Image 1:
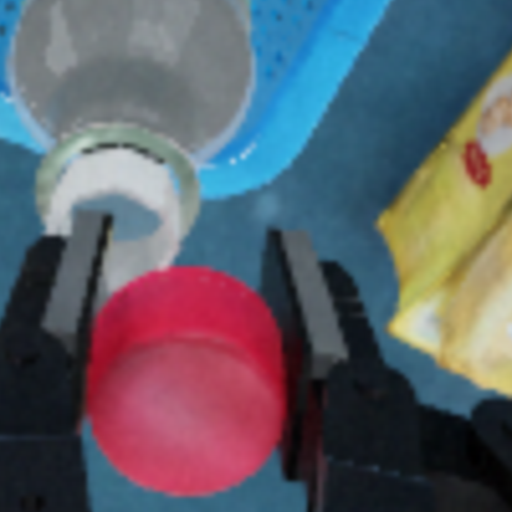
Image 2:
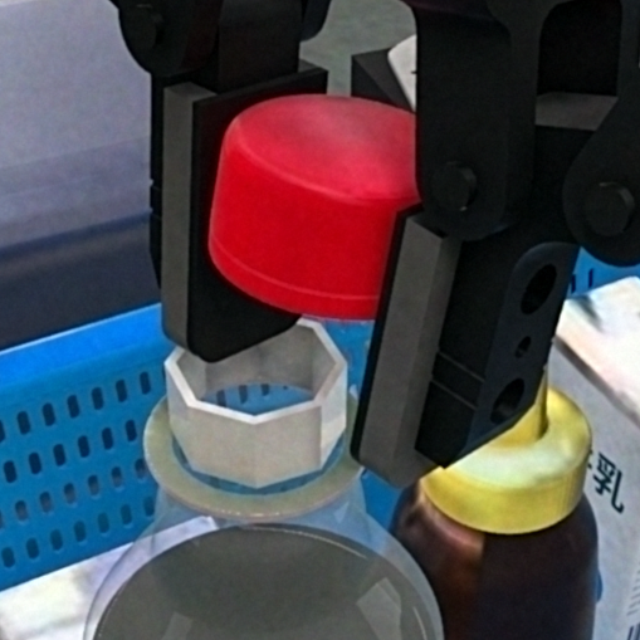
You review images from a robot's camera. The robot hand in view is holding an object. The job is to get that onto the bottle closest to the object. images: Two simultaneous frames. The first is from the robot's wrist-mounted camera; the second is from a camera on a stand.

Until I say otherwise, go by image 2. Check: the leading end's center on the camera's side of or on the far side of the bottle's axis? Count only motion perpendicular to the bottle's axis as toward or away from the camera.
camera's side
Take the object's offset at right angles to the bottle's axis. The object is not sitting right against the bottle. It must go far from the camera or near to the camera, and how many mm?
Far from the camera, by 9.1 mm.
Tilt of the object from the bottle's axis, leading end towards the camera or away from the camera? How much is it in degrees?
towards, 7.0°
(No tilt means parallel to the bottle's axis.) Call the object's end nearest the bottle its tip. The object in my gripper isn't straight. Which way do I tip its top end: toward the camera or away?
Toward the camera.
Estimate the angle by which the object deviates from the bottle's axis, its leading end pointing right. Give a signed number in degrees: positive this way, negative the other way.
-6.4
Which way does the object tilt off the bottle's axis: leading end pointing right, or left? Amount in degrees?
left, 6.4°
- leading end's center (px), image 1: (185, 349)
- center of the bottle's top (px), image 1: (112, 241)
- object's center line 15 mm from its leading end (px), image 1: (186, 414)
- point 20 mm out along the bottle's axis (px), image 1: (104, 322)
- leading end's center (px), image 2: (332, 257)
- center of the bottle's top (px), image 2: (256, 363)
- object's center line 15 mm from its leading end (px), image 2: (348, 146)
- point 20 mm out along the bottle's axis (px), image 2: (252, 246)
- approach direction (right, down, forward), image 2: [-0.07, 0.73, 0.68]
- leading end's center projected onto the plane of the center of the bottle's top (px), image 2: (330, 406)
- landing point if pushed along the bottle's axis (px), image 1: (186, 245)
